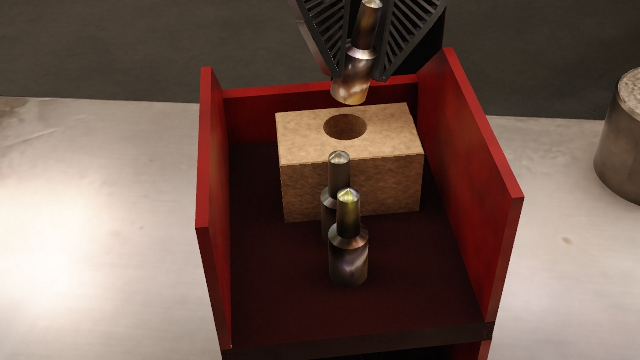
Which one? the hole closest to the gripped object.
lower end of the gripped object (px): (347, 93)
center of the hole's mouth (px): (345, 126)
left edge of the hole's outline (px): (323, 126)
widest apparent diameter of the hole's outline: 44 px
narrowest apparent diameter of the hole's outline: 27 px
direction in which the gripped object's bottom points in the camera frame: [-0.19, 0.74, 0.64]
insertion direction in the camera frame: [0.03, 0.75, 0.66]
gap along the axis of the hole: 12.3 mm
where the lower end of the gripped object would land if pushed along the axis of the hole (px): (347, 117)
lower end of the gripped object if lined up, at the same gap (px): (345, 102)
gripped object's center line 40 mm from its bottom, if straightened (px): (348, 5)

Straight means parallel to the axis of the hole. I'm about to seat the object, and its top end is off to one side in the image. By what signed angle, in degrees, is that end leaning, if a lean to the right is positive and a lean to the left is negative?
13°

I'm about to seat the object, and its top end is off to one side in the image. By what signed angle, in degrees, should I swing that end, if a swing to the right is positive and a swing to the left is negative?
-13°

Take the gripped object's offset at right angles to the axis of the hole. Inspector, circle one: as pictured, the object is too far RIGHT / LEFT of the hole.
Right

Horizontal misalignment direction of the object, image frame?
right

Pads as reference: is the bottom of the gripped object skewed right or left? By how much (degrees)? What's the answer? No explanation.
left, 1°

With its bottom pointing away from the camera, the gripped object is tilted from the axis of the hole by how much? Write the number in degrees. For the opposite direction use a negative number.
-1

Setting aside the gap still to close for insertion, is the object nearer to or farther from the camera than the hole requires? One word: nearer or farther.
farther

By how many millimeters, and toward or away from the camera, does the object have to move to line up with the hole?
6.1 mm toward the camera.
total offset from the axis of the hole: 6.2 mm
